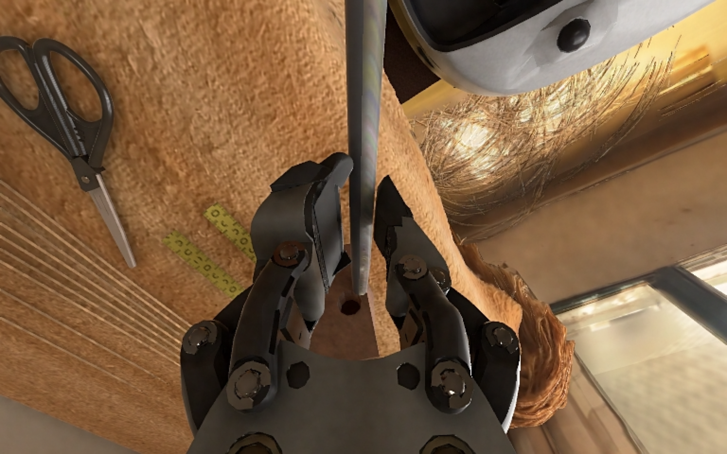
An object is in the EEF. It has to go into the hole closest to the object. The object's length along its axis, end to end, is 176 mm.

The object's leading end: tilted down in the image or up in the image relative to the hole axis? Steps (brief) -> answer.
Leading end at (360,288)
50 mm back along its center line: (361,240)
If it were straight, that would be at (359,267)
The difference has a component of 28.7 px up in the image
At about 1.79 px/mm, that's 28.7 / 1.79 = 16.0 mm
Its back end leans asin(16.0 / 50) = 19° that way, so its leading end points down in the image
Answer: down
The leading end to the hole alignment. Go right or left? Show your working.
Leading end at (360,288), hole at (349,302)
Gap along the axis ≈ 3.8 mm
Pushed straight in, it lands at (360,290)
Its miss has a component of 10.7 px right
Scale that way ≈ 1.46 px/mm
Offset = 10.7 / 1.46 = 7.3 mm
Answer: left
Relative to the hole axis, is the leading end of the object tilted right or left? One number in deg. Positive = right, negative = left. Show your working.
Leading end at (360,288)
50 mm back along its center line: (361,240)
If it were straight, that would be at (359,267)
The difference has a component of 1.1 px right
At about 1.9 px/mm, that's 1.1 / 1.9 = 0.6 mm
Its back end leans asin(0.6 / 50) = 1° that way, so its leading end points left
Answer: -1
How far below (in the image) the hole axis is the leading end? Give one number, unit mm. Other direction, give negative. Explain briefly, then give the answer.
Leading end at (360,288), hole at (349,302)
Gap along the axis ≈ 3.8 mm
Pushed straight in, it lands at (360,290)
Its miss has a component of 12.6 px up in the image
Scale that way ≈ 1.48 px/mm
Offset = 12.6 / 1.48 = 8.5 mm
Answer: -8.5
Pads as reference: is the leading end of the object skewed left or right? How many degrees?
left, 1°
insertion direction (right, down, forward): [-0.01, 0.43, 0.90]
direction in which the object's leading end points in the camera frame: [-0.02, 0.70, 0.72]
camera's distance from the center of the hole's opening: 18.8 cm
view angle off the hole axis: 10°
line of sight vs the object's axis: 31°
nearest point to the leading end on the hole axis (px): (349,301)
